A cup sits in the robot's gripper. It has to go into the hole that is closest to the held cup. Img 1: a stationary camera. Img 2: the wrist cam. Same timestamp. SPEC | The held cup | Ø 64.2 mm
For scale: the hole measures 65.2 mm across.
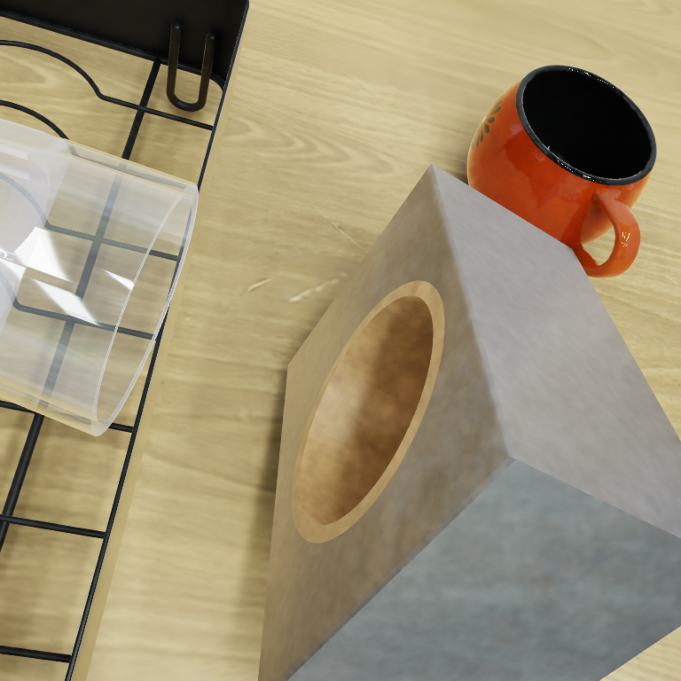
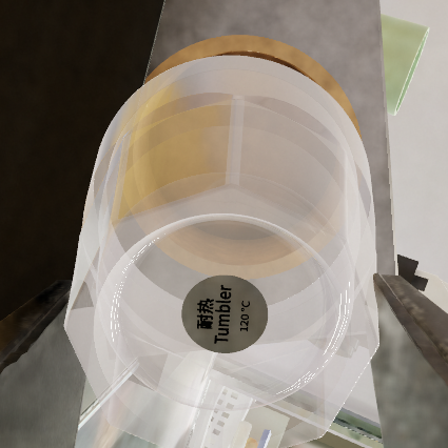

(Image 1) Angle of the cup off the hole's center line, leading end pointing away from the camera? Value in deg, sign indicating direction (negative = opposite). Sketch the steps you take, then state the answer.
If it were straight, the cup would be seen about 87° from end-on
It's seen about 82° from end-on
Its rear end leans 87 - 82 = 5° towards the camera, so its leading end points away from the camera
Answer: +5
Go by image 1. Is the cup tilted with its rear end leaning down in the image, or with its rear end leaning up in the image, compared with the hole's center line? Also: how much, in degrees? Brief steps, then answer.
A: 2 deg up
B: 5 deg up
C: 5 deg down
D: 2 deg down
Leading end at x=142, y=307
30 mm back along its center line: x=13, y=258
If it were straight, that would be at x=19, y=249
The difference has a component of 10.6 px down in the image
At about 4.45 px/mm, that's 10.6 / 4.45 = 2.4 mm
Its rear end leans asin(2.4 / 30) = 5° that way, so its leading end points up in the image
Answer: C
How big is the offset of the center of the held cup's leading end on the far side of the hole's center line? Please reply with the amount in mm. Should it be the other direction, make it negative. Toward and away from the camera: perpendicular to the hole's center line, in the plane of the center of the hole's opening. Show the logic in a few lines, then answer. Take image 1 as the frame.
Leading end at x=142, y=307, hole at x=360, y=405
Gap along the axis ≈ 61.3 mm
Pushed straight in, it lands at x=358, y=408
Its miss has a component of 0.1 px away from the camera
Scale that way ≈ 1.36 px/mm
Offset = 0.1 / 1.36 = 0.1 mm
Answer: +0.1
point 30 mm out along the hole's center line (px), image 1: x=260, y=358
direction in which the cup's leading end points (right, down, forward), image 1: [0.85, 0.34, 0.40]
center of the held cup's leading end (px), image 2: x=232, y=196
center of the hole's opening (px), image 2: x=240, y=161
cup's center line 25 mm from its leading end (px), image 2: x=230, y=231
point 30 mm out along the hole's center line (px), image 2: x=238, y=175
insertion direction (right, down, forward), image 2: [-0.01, -0.24, 0.97]
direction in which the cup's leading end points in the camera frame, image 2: [-0.02, -0.36, 0.93]
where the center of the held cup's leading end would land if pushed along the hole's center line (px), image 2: x=238, y=163
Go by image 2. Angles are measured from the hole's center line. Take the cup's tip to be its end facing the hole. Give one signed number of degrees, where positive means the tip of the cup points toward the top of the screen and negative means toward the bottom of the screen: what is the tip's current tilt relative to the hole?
7
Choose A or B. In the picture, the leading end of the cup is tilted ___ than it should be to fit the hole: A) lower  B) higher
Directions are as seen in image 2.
B
